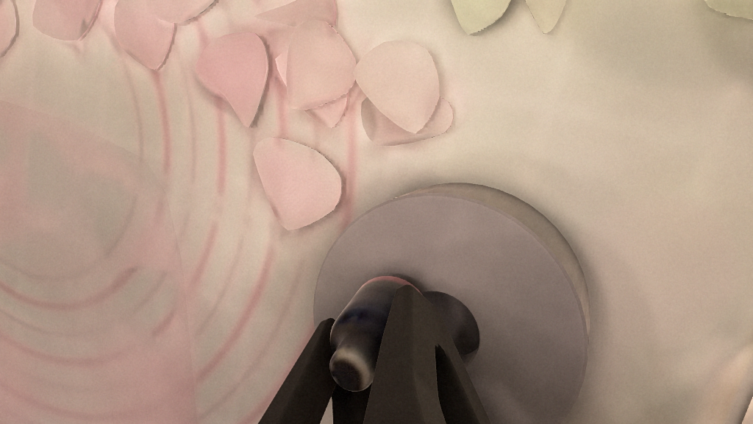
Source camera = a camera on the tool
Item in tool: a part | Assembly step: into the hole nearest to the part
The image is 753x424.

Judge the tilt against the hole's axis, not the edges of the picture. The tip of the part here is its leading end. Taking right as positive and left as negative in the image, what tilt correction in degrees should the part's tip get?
5°
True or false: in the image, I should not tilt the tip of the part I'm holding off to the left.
True
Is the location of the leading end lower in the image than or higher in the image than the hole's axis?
Higher
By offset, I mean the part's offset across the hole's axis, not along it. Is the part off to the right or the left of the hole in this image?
The left
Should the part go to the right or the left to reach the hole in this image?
The right
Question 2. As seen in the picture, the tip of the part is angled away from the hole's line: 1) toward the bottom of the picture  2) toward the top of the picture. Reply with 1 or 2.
2
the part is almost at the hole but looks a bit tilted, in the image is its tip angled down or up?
its tip is angled up.
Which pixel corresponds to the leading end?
(391, 313)
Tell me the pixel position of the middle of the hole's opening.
(436, 333)
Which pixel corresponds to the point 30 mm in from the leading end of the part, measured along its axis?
(351, 369)
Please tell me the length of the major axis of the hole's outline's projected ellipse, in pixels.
90 px
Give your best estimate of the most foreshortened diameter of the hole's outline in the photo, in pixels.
78 px
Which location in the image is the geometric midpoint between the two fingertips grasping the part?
(378, 313)
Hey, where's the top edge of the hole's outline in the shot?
(436, 291)
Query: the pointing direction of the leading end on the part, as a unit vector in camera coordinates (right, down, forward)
[0.30, -0.21, 0.93]
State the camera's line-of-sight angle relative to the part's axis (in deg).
28°
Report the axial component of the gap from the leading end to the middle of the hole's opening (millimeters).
3.9 mm
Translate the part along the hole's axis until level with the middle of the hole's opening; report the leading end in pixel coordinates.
(396, 308)
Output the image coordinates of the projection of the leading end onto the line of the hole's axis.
(431, 339)
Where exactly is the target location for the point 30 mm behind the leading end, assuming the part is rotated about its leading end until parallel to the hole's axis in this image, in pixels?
(339, 360)
